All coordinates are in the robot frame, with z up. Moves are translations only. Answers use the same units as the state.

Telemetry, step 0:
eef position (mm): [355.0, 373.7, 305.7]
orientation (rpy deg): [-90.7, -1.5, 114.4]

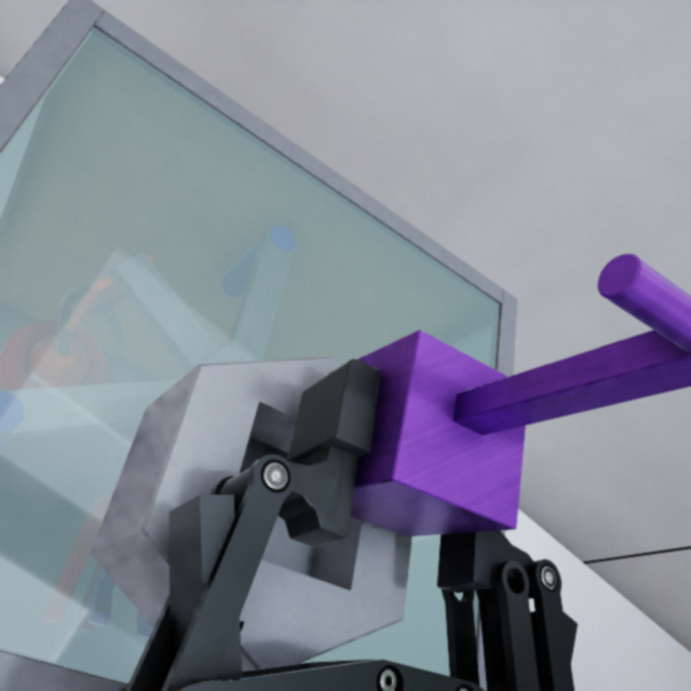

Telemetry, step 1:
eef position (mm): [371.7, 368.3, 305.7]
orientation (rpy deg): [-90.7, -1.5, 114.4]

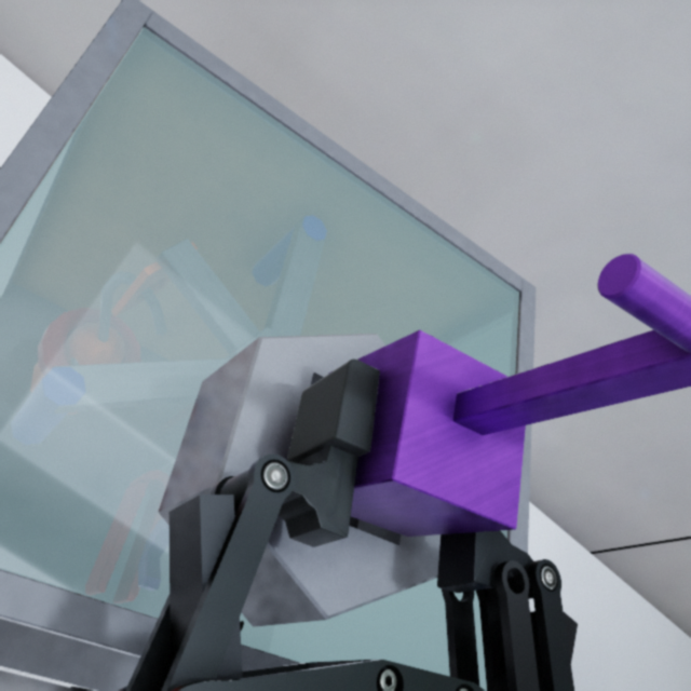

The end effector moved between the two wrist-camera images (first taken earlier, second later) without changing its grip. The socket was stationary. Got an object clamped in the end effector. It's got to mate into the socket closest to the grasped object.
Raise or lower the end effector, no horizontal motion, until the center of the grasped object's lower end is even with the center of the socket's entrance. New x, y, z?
[371.7, 368.3, 302.1]

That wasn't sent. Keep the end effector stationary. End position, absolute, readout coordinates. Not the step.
[371.7, 368.3, 305.7]

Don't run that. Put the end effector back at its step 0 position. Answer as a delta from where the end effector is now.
[-16.7, 5.4, 0.0]
